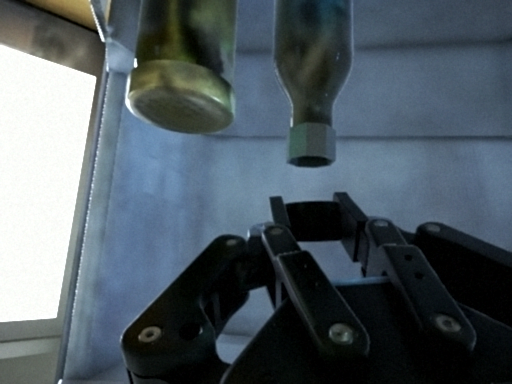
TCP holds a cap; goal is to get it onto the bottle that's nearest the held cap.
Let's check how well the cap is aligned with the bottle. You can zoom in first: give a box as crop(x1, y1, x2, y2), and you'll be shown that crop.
crop(270, 130, 390, 250)
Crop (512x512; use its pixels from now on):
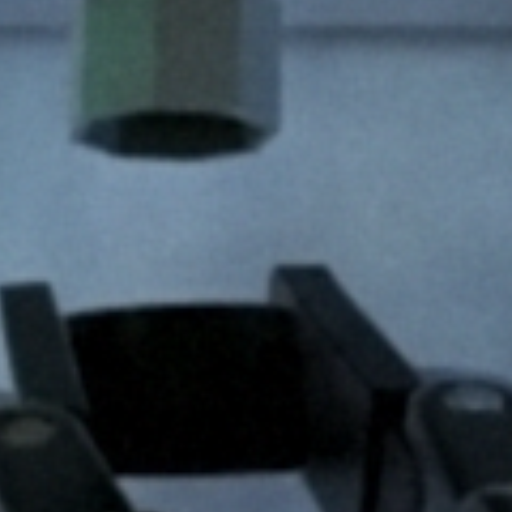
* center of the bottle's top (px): (171, 136)
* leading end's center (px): (172, 313)
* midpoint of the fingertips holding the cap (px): (155, 346)
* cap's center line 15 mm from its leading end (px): (178, 434)
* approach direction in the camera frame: [0.04, -0.98, 0.17]
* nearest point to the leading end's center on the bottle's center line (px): (169, 303)
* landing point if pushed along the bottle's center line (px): (173, 154)
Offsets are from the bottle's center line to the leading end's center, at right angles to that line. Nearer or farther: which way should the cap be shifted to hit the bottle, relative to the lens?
Nearer
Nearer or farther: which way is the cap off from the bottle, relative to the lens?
Farther
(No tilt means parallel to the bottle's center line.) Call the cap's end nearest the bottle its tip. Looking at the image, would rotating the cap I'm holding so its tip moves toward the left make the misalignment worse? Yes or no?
Yes
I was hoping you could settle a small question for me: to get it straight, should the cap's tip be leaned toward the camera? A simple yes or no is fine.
No
